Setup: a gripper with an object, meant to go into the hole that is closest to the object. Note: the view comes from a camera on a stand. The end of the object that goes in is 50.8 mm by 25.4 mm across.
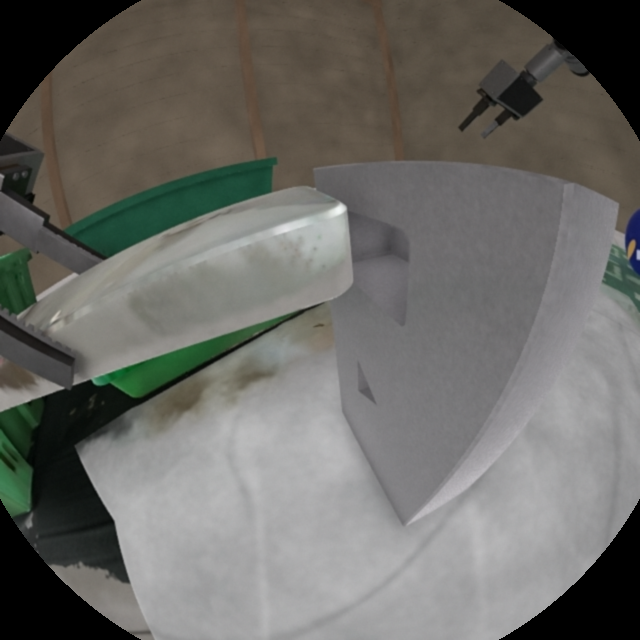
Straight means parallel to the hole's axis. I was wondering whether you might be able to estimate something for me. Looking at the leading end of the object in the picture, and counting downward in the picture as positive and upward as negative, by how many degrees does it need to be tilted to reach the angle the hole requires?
+2°
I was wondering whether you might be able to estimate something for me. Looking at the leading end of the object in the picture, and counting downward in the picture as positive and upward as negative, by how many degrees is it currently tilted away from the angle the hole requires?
-2°
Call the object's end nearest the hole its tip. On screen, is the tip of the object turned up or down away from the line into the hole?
up
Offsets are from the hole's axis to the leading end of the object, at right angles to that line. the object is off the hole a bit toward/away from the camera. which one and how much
away, 9 mm
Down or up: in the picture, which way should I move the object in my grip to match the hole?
down
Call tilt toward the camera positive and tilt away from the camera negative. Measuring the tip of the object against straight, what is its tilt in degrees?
+3°
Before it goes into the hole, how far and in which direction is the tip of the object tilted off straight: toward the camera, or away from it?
3° toward the camera
